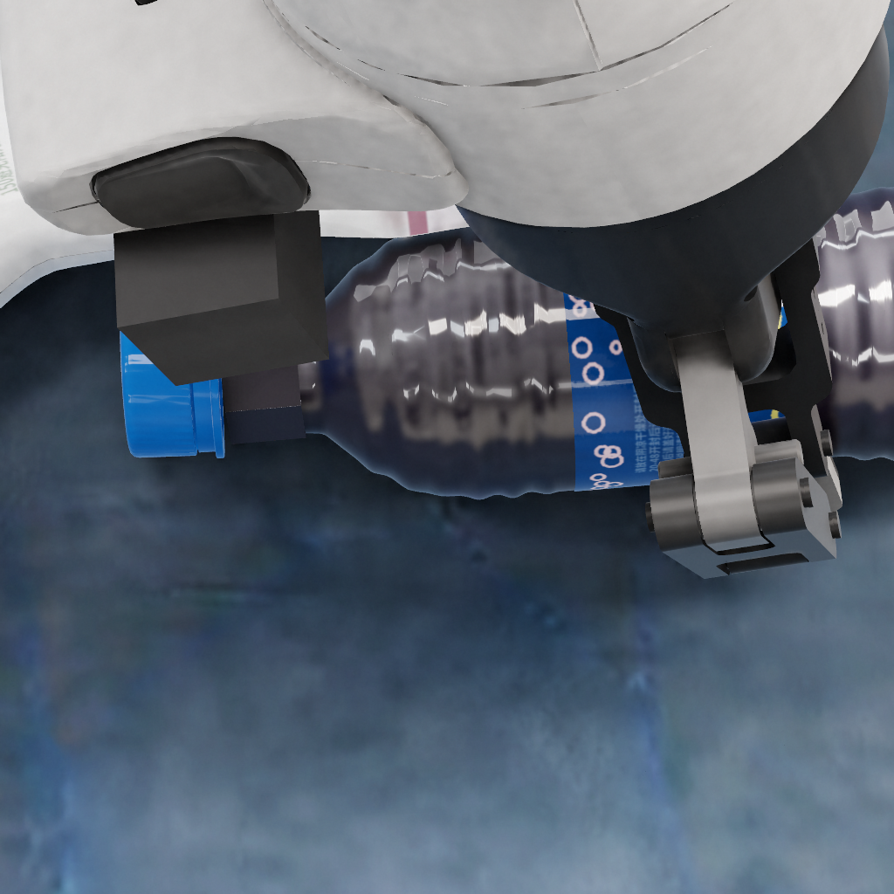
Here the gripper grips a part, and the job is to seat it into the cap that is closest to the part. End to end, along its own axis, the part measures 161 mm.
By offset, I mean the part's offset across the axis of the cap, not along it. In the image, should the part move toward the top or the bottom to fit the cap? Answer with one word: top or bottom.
top
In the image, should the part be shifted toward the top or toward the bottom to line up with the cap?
Toward the top
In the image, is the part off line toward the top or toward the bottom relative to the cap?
Toward the bottom
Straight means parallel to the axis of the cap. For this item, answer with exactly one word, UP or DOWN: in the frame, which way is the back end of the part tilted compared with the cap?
UP
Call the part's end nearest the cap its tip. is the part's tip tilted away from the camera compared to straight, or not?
yes
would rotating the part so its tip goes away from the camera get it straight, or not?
no
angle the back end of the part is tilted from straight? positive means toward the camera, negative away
+3°
